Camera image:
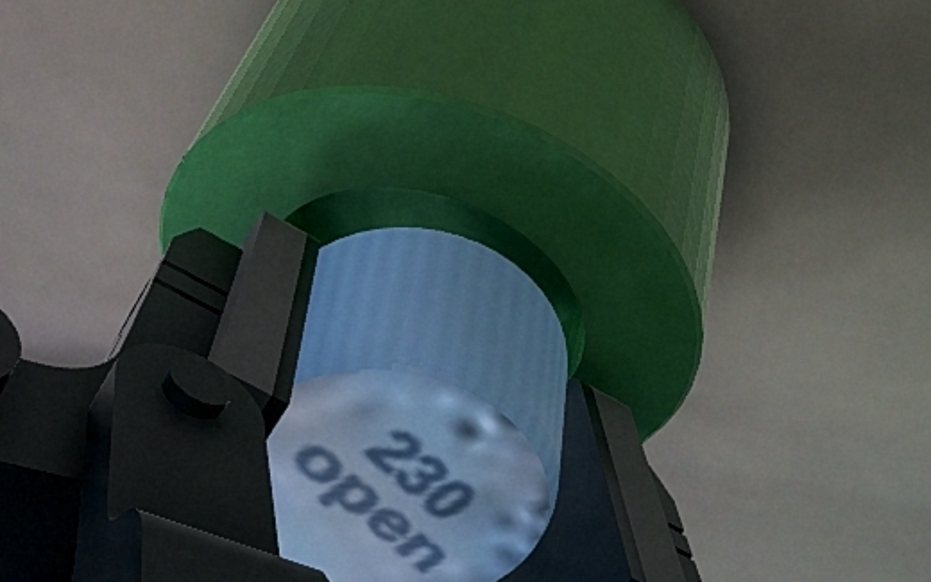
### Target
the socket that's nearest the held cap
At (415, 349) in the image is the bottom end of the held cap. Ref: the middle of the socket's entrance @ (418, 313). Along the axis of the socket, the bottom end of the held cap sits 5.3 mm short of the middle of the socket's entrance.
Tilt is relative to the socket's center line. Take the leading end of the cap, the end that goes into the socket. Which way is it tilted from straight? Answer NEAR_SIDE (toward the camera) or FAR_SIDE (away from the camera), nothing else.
FAR_SIDE
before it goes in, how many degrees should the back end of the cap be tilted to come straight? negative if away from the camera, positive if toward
-12°
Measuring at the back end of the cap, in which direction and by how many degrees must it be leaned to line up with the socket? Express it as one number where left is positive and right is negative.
+5°
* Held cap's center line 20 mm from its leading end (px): (392, 476)
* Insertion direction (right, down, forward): [0.25, -0.66, 0.71]
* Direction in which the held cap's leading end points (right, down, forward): [0.11, -0.54, 0.84]
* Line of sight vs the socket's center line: 50 degrees
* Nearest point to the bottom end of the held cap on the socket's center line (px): (406, 347)
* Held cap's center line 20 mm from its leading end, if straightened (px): (365, 496)
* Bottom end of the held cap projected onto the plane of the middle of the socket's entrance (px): (426, 314)
